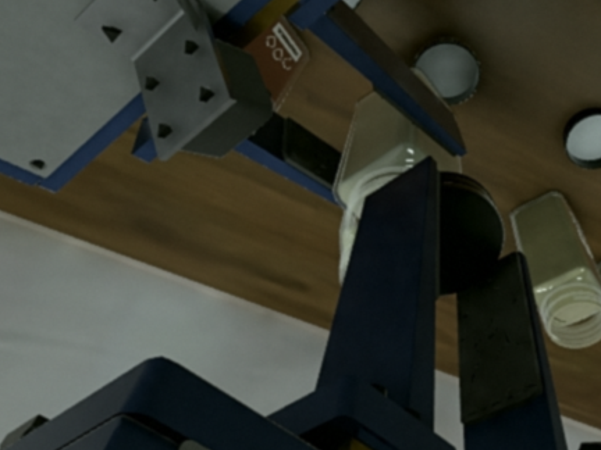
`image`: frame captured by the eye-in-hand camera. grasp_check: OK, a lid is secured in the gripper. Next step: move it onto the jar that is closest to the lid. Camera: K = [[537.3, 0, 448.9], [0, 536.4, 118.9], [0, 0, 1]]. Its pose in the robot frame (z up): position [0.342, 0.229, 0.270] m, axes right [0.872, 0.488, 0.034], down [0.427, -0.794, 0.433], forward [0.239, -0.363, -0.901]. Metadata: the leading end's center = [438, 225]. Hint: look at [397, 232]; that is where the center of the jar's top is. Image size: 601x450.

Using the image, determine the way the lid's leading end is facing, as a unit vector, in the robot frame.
[-0.11, -0.16, -0.98]

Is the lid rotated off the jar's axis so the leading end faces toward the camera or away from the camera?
away

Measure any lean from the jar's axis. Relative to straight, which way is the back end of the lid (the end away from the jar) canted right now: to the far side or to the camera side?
Camera side

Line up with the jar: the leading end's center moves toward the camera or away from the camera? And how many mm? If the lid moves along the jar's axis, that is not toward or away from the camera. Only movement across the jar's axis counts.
away, 6.9 mm

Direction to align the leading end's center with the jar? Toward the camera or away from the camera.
away

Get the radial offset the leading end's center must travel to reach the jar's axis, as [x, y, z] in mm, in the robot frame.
[-9.6, -12.5, 0.0]

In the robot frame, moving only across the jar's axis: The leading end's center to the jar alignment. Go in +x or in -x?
-x

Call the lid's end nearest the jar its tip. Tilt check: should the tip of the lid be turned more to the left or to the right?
right

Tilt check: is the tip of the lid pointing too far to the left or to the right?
left

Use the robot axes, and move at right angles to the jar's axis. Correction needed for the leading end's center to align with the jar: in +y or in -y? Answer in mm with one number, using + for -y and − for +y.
12.5

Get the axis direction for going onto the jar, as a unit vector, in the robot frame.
[0.00, 0.00, -1.00]

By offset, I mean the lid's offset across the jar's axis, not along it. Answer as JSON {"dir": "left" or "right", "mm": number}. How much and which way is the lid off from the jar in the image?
{"dir": "right", "mm": 14.2}

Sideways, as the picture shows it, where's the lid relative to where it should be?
Too far right

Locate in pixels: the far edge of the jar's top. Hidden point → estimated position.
[396, 271]

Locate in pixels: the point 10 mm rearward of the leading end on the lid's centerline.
[443, 241]

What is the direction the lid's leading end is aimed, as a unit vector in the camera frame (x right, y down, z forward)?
[-0.21, -0.34, 0.92]

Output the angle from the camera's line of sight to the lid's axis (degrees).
33.1°

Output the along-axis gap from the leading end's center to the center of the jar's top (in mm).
5.0 mm

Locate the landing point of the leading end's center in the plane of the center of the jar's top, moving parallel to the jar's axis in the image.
[437, 216]
